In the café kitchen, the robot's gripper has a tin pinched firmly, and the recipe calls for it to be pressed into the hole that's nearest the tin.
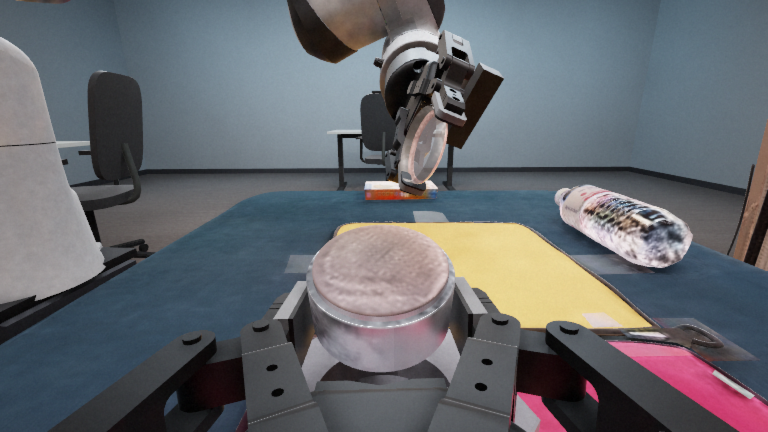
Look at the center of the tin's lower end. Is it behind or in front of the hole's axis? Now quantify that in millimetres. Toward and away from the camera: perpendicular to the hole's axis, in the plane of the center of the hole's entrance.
5.0 mm behind
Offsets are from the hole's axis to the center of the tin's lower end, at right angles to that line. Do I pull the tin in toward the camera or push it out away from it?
Pull it in toward the camera, 5.0 mm.
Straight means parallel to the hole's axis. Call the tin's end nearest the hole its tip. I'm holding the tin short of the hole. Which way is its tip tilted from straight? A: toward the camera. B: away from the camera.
B
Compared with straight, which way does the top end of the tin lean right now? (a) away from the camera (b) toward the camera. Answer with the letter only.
b
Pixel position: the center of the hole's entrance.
(383, 394)
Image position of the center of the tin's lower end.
(381, 311)
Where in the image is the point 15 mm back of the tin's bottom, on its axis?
(381, 286)
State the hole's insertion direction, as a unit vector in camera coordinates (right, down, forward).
[0.01, 0.96, 0.27]
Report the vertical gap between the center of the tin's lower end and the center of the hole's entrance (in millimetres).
39.1
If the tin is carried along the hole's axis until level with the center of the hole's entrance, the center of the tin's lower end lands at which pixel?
(382, 385)
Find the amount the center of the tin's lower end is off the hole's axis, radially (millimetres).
5.1
